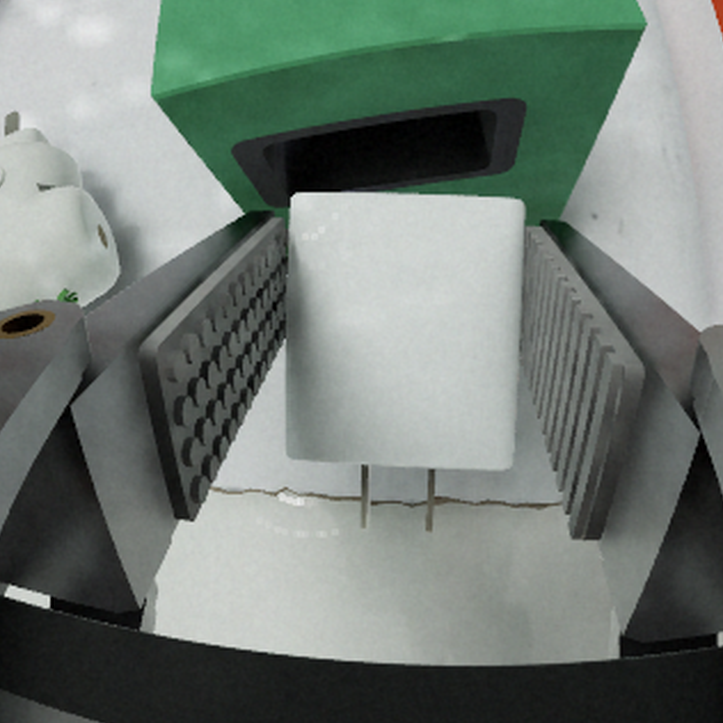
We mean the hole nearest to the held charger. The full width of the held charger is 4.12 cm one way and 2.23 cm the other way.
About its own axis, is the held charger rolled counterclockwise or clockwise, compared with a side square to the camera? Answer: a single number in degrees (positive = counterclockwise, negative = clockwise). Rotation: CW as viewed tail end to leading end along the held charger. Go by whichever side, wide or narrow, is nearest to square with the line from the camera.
3

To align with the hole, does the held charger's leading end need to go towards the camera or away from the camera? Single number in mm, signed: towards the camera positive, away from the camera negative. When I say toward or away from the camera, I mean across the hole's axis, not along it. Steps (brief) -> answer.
Leading end at (409, 203), hole at (383, 156)
Gap along the axis ≈ 8.7 mm
Pushed straight in, it lands at (402, 163)
Its miss has a component of 9.2 px away from the camera
Scale that way ≈ 2.52 px/mm
Offset = 9.2 / 2.52 = 3.7 mm
So: 3.7

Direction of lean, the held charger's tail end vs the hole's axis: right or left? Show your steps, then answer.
Leading end at (409, 203)
50 mm back along its center line: (399, 465)
If it were straight, that would be at (449, 474)
The difference has a component of 50.2 px left
At about 5.51 px/mm, that's 50.2 / 5.51 = 9.1 mm
Its tail end leans asin(9.1 / 50) = 10° that way, so its leading end points right
So: left

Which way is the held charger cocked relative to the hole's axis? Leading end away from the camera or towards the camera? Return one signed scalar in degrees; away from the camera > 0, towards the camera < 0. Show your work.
If it were straight, the held charger would be seen about 65° from end-on
It's seen about 80° from end-on
Its tail end leans 80 - 65 = 15° away from the camera, so its leading end points towards the camera
So: -15
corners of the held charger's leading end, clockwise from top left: (287, 190), (527, 197), (510, 216), (313, 210)
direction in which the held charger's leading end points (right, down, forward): [0.04, -1.00, -0.06]
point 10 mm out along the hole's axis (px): (390, 203)
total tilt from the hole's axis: 18°
